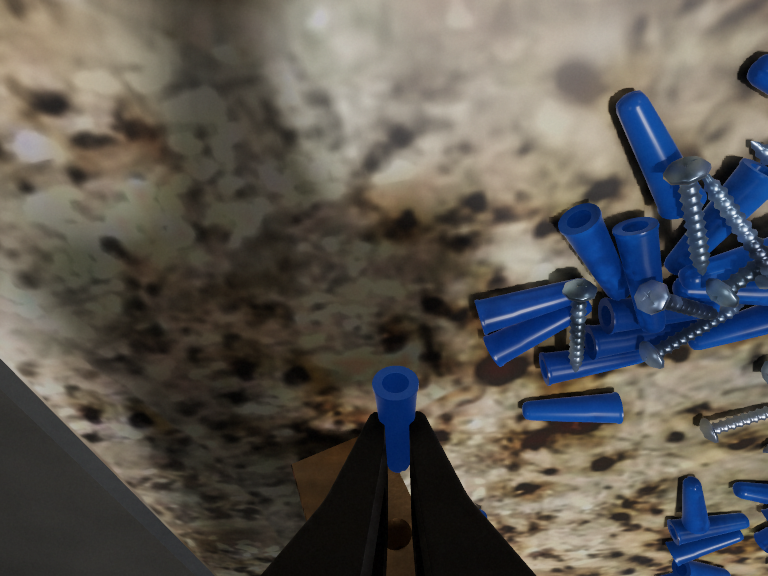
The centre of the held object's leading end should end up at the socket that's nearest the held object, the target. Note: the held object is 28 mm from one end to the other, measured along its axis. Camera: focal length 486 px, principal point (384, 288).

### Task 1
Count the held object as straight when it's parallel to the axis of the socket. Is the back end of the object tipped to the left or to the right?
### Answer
right
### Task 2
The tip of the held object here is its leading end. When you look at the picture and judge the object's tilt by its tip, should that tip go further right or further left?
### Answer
The tip should go further right.
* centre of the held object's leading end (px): (398, 465)
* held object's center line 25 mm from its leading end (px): (395, 392)
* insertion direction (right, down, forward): [0.13, 0.78, 0.61]
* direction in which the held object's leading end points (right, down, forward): [0.04, 0.80, 0.59]
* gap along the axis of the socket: 32.7 mm
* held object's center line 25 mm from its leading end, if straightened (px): (385, 395)
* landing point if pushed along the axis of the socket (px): (411, 532)
